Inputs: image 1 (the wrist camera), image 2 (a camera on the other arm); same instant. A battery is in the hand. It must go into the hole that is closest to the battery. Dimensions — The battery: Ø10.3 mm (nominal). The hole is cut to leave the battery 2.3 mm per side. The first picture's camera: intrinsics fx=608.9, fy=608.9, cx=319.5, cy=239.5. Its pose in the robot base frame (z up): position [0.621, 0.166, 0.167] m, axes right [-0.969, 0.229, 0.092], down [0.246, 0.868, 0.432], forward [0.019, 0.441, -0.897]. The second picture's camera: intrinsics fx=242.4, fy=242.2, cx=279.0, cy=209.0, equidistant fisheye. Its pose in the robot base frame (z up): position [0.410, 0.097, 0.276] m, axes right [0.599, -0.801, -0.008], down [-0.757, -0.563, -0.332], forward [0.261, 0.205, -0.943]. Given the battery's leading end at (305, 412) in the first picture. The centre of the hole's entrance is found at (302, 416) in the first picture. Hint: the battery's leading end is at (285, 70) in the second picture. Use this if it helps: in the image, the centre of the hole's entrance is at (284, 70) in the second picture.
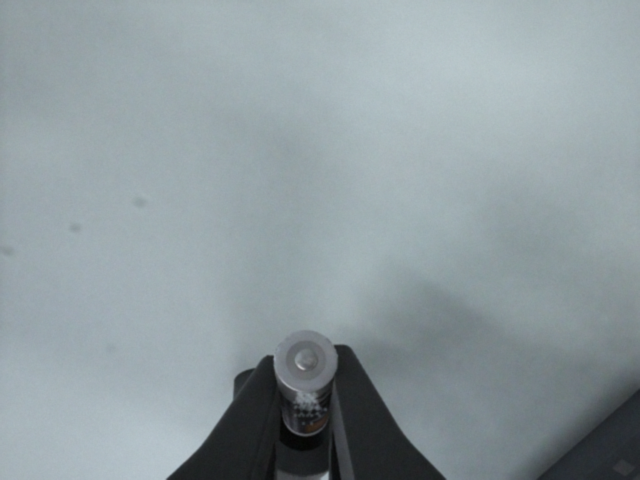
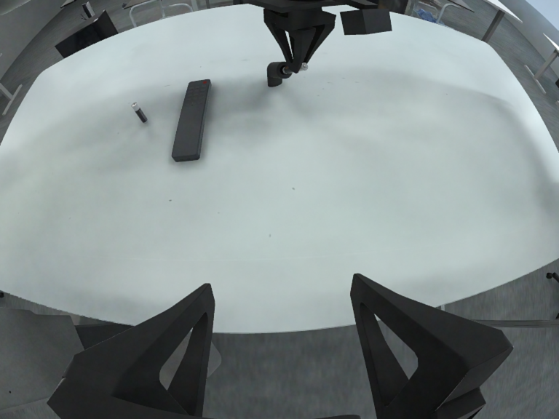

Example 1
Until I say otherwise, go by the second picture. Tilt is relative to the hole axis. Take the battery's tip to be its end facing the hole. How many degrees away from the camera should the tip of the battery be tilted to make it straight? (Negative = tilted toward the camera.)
8.7°

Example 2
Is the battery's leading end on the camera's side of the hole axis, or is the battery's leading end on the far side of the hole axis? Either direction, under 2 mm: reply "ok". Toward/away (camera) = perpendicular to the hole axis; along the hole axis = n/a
ok

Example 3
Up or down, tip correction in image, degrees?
Up 8.8°

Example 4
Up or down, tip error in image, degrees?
Down 8.8°
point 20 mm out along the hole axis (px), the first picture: (321, 389)
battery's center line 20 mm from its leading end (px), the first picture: (305, 392)
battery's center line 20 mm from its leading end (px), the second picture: (294, 68)
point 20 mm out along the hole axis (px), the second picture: (291, 70)
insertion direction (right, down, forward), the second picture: [-0.39, -0.51, 0.76]
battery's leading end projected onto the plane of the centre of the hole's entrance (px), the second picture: (284, 70)
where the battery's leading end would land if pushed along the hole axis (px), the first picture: (303, 416)
